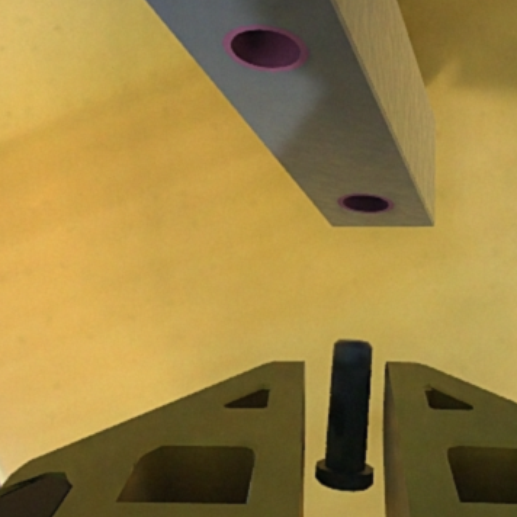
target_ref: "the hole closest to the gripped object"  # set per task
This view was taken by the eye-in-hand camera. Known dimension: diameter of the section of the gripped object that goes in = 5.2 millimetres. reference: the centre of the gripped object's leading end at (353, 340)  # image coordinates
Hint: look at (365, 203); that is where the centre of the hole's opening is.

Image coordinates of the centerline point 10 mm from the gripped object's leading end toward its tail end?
(347, 423)

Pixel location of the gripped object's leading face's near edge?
(353, 342)

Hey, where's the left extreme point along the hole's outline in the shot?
(342, 202)

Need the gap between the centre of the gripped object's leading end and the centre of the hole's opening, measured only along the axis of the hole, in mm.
17.3

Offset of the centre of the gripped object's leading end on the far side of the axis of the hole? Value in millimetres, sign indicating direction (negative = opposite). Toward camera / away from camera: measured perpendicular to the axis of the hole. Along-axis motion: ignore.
4.4

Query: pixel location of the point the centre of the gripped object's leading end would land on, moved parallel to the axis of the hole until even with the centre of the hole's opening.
(361, 214)

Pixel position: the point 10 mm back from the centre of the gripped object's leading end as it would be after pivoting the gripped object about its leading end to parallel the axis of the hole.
(348, 425)

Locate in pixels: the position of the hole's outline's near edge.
(366, 195)

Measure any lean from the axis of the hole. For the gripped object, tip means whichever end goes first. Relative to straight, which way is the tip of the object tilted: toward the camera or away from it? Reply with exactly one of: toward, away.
toward

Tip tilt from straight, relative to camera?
14.4° toward the camera.
